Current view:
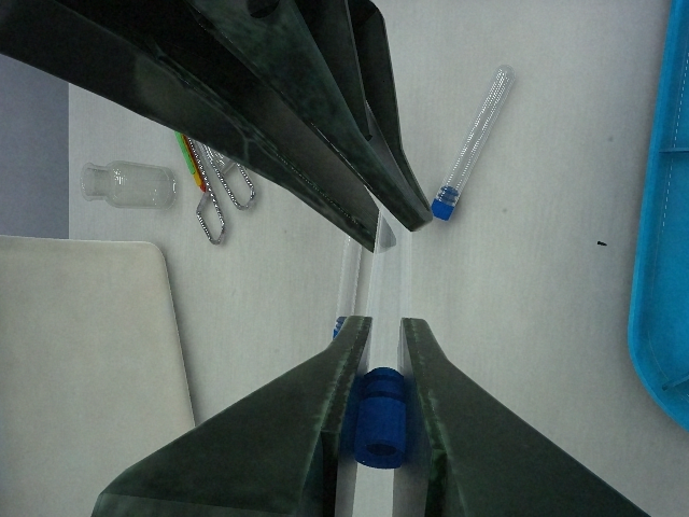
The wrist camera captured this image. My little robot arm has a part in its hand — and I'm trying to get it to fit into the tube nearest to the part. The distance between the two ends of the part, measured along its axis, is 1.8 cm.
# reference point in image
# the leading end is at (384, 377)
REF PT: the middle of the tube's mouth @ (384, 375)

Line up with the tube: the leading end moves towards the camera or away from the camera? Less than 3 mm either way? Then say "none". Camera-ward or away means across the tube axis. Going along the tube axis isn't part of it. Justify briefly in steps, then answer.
Leading end at (384, 377), tube at (384, 375)
Gap along the axis ≈ 0.7 mm
Pushed straight in, it lands at (385, 374)
Its miss has a component of 1.2 px towards the camera
Scale that way ≈ 2.92 px/mm
Offset = 1.2 / 2.92 = 0.4 mm
=> none

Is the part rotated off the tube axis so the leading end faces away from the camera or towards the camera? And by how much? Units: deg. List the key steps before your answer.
If it were straight, the part would be seen about 50° from end-on
It's seen about 55° from end-on
Its rear end leans 55 - 50 = 5° away from the camera, so its leading end points towards the camera
=> towards, 5°
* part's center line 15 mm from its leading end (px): (381, 441)
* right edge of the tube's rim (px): (407, 378)
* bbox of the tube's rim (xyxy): [361, 360, 407, 390]
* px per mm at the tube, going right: 4.4
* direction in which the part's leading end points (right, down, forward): [0.11, -0.65, 0.75]
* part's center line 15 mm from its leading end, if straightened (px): (380, 437)
